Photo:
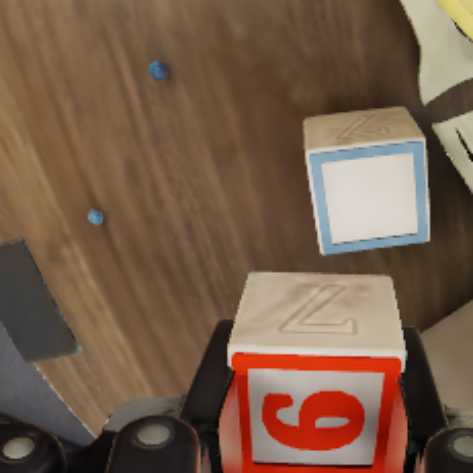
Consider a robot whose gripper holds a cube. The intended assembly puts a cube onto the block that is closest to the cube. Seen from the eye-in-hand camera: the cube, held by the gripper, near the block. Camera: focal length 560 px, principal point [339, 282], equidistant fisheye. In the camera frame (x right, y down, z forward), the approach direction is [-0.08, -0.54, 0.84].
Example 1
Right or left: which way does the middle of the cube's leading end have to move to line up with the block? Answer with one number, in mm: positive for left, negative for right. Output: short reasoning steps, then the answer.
Leading end at [317, 332], block at [371, 200]
Gap along the axis ≈ 29.6 mm
Pushed straight on, it lands at [313, 263]
Its miss has a component of 68.7 px left
Scale that way ≈ 3.86 px/mm
Offset = 68.7 / 3.86 = 17.8 mm
=> -17.8

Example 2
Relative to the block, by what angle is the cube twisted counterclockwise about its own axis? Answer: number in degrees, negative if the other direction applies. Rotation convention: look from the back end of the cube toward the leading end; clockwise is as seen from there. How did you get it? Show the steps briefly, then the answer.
Across its leading end, its midline runs from [249, 330] to [385, 334]
Matched to the block, that would run from [251, 339] to [385, 325]
So it's rolled about 9° clockwise
=> -9

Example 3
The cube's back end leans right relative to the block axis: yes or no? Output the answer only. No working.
No

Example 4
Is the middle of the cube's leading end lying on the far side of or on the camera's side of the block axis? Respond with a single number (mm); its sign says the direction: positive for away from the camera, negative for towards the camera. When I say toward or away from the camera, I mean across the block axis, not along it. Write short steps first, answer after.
Leading end at [317, 332], block at [371, 200]
Gap along the axis ≈ 29.6 mm
Pushed straight on, it lands at [313, 263]
Its miss has a component of 53.1 px away from the camera
Scale that way ≈ 3.39 px/mm
Offset = 53.1 / 3.39 = 15.7 mm
=> 15.7

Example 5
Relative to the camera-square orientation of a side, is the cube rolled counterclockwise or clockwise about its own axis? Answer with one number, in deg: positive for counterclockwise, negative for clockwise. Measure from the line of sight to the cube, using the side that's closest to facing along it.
0

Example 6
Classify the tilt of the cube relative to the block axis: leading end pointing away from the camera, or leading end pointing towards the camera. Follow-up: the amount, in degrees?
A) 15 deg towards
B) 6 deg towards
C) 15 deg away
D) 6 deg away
D

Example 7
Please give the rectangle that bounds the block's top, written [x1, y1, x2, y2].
[308, 140, 429, 256]

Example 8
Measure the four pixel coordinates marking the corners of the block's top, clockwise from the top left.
[308, 154], [424, 140], [429, 242], [323, 256]

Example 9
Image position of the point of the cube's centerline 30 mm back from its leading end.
[314, 421]

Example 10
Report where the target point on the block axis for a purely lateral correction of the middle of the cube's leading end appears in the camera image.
[389, 260]

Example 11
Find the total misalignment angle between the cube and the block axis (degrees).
7 deg
